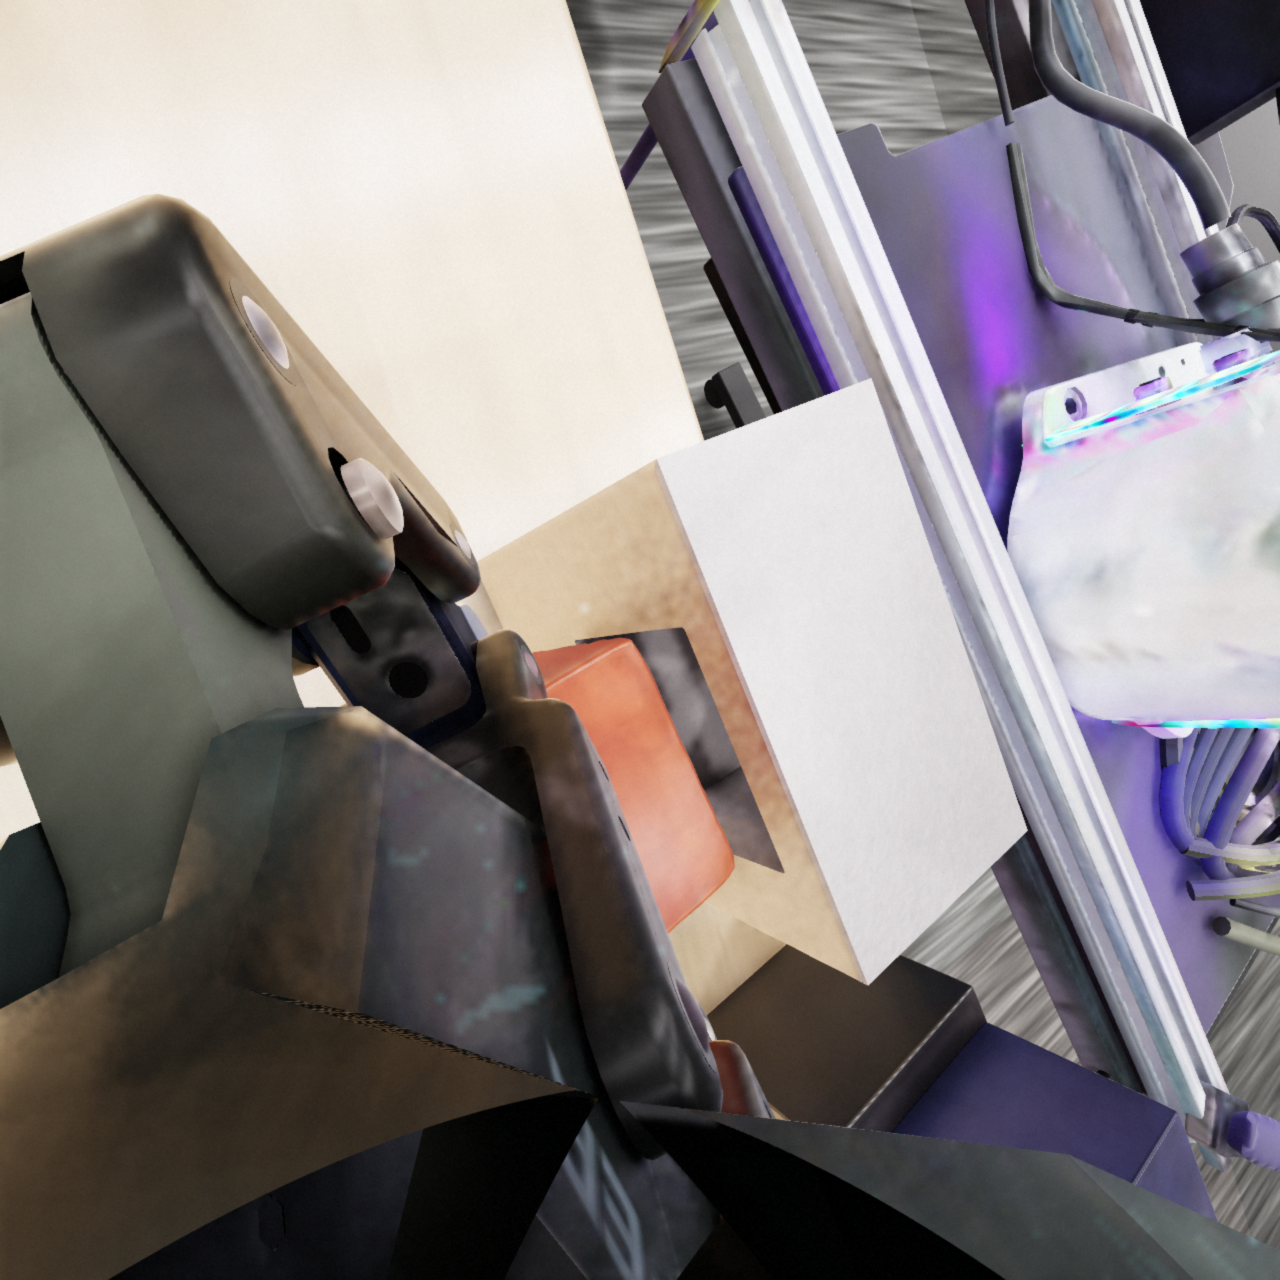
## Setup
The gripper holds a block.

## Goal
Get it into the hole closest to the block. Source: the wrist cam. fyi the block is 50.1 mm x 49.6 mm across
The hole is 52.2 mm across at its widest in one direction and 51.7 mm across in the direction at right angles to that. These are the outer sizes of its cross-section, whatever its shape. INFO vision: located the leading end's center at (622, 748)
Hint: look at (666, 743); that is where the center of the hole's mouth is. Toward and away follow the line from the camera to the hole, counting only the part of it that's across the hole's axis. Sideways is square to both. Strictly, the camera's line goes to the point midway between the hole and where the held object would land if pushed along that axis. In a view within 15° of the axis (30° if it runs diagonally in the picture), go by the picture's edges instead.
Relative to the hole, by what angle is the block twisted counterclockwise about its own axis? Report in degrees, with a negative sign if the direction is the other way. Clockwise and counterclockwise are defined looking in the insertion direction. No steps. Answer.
0.0
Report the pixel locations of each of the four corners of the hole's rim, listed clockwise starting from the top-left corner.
(573, 640), (683, 626), (785, 874), (654, 825)
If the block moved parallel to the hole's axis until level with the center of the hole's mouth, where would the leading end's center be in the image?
(657, 728)
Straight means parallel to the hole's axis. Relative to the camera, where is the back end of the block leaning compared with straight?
Toward the camera
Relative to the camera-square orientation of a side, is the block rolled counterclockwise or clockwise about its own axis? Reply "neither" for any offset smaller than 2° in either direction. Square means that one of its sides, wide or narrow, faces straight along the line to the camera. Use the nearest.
clockwise
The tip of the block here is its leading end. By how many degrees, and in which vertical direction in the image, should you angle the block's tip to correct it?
3.2° down
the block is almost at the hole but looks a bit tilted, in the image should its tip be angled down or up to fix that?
its tip should be angled down.
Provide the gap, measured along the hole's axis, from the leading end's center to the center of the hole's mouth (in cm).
0.9
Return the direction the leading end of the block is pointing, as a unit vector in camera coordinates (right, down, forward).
[0.74, -0.43, 0.51]
